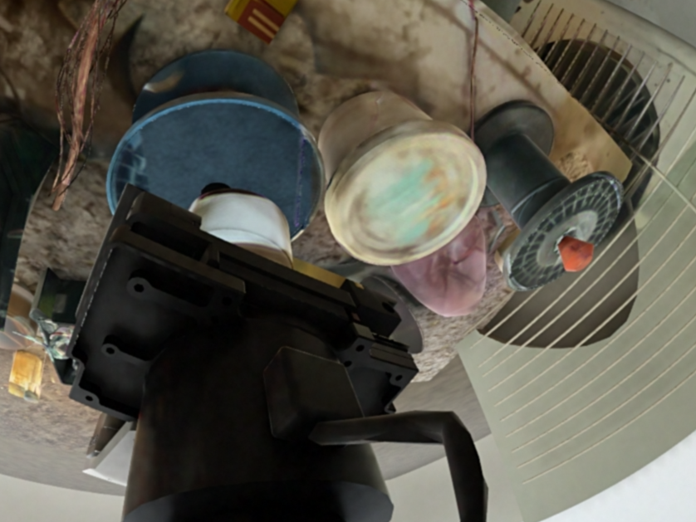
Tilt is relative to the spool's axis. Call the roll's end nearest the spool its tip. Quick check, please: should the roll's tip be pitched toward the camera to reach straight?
Yes
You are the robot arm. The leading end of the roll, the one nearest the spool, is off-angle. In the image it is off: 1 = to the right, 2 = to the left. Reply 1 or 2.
1
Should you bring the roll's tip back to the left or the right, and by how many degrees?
The left, 13°
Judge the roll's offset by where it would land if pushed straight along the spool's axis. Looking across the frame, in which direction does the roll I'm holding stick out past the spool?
To the right.
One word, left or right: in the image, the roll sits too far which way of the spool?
right
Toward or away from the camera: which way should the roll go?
Away from the camera
